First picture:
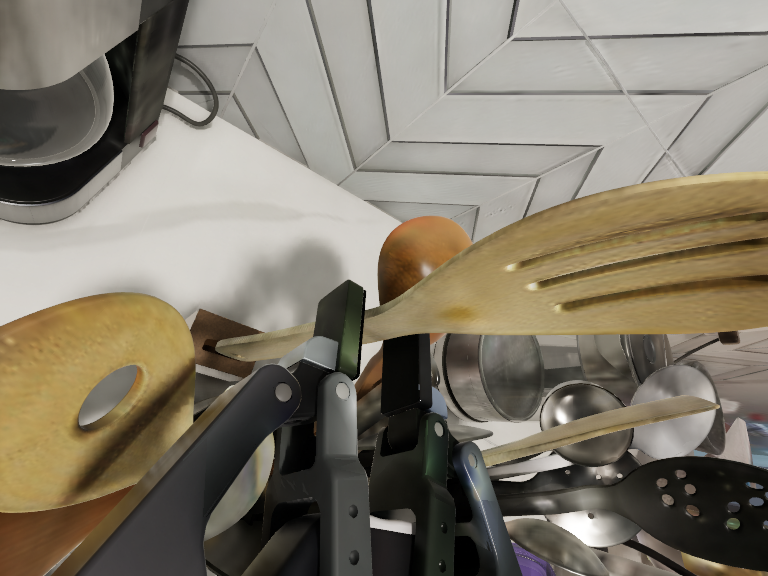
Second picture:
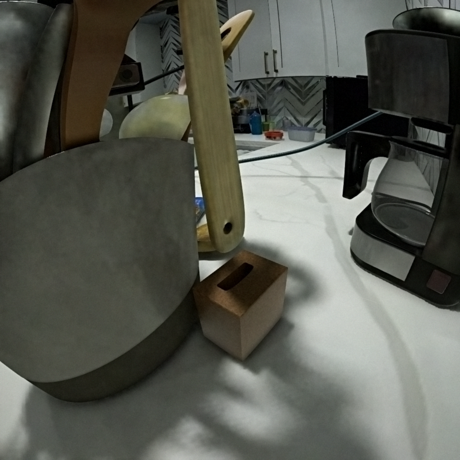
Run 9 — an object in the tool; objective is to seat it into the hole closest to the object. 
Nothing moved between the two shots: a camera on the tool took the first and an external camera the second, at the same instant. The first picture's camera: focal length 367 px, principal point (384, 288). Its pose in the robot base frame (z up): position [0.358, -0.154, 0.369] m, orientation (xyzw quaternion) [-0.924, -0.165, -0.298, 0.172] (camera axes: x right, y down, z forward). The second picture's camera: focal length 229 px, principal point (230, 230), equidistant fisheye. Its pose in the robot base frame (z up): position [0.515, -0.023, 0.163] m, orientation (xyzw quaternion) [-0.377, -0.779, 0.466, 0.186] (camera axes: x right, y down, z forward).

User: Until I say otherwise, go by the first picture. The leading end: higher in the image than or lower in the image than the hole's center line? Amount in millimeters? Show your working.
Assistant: Leading end at (228, 352), hole at (224, 349)
Gap along the axis ≈ 21.4 mm
Pushed straight in, it lands at (220, 354)
Its miss has a component of 5.6 px down in the image
Scale that way ≈ 1.28 px/mm
Offset = 5.6 / 1.28 = 4.4 mm
Answer: 4.4 mm lower
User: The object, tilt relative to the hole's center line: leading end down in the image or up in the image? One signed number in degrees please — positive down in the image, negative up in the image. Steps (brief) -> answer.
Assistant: Leading end at (228, 352)
50 mm back along its center line: (255, 346)
If it were straight, that would be at (250, 345)
The difference has a component of 0.5 px down in the image
At about 1.56 px/mm, that's 0.5 / 1.56 = 0.3 mm
Its rear end leans asin(0.3 / 50) = 0° that way
Answer: 0
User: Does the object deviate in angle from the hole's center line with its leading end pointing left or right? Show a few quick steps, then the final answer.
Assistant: Leading end at (228, 352)
50 mm back along its center line: (255, 346)
If it were straight, that would be at (250, 345)
The difference has a component of 5.0 px right
At about 1.56 px/mm, that's 5.0 / 1.56 = 3.2 mm
Its rear end leans asin(3.2 / 50) = 4° that way, so its leading end points left
Answer: left
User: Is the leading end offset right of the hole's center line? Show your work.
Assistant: Leading end at (228, 352), hole at (224, 349)
Gap along the axis ≈ 21.4 mm
Pushed straight in, it lands at (220, 354)
Its miss has a component of 3.1 px left
Scale that way ≈ 1.32 px/mm
Offset = 3.1 / 1.32 = 2.3 mm
Answer: no
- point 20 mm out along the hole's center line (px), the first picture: (231, 347)
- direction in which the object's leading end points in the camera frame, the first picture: [-0.66, 0.20, 0.73]
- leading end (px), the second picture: (230, 247)
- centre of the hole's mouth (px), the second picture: (237, 276)
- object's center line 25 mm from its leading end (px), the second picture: (227, 214)
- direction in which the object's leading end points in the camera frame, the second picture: [0.09, 0.83, 0.54]
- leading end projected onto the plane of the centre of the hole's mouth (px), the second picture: (232, 272)
